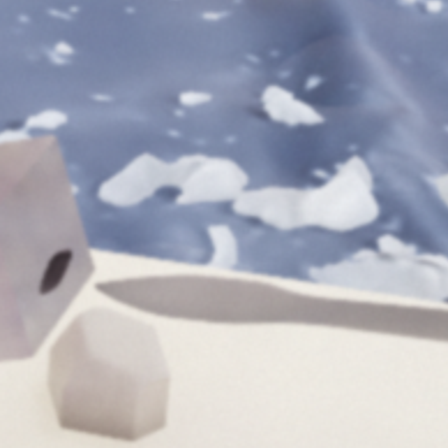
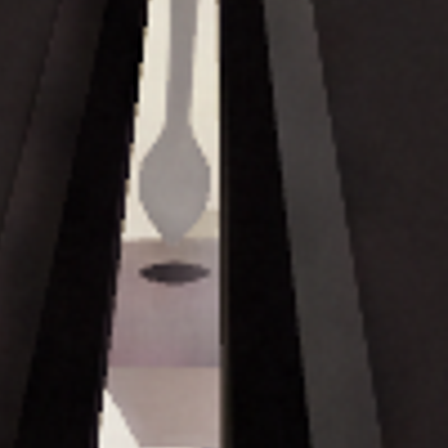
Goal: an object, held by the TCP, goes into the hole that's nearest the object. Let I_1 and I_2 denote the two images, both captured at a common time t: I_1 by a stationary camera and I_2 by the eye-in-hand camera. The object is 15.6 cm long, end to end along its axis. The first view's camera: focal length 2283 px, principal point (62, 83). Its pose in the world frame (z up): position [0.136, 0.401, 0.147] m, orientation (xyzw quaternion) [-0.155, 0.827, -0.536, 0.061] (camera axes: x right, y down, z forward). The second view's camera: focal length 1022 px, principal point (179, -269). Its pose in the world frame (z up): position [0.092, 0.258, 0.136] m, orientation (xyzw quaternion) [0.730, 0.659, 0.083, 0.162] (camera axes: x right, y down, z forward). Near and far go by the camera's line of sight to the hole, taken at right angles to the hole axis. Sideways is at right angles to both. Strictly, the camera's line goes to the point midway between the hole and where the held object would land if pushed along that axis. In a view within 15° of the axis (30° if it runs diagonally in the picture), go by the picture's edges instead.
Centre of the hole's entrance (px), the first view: (55, 270)
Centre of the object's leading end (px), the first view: (94, 285)
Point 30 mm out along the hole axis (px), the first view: (395, 229)
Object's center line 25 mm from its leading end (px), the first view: (370, 319)
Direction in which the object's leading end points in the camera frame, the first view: [-0.87, -0.06, 0.49]
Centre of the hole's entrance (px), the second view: (174, 273)
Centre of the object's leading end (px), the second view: (171, 244)
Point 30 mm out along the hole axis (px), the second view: (125, 138)
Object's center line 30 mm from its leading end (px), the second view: (181, 59)
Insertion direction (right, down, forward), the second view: [0.14, 0.75, 0.64]
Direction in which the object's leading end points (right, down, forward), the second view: [-0.03, 0.85, 0.53]
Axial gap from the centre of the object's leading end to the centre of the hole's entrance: 3.2 mm
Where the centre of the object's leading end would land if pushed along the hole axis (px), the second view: (175, 256)
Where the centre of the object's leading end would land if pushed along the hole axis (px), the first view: (61, 289)
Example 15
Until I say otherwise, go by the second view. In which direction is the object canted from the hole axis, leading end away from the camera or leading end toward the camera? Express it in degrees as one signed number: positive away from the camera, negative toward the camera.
-4
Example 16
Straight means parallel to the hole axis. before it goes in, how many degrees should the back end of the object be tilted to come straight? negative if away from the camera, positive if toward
+4°
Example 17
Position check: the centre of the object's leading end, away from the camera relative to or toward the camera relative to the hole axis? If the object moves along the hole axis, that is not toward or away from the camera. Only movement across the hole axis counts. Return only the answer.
Away
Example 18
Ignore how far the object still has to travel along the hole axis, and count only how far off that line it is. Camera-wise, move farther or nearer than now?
Nearer
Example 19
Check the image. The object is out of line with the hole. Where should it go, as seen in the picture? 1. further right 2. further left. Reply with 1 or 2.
2
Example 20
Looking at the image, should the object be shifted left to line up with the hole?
Yes
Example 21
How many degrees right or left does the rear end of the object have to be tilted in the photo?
12° left.
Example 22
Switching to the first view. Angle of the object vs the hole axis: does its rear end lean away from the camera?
No
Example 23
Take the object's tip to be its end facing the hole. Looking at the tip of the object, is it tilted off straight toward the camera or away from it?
Away
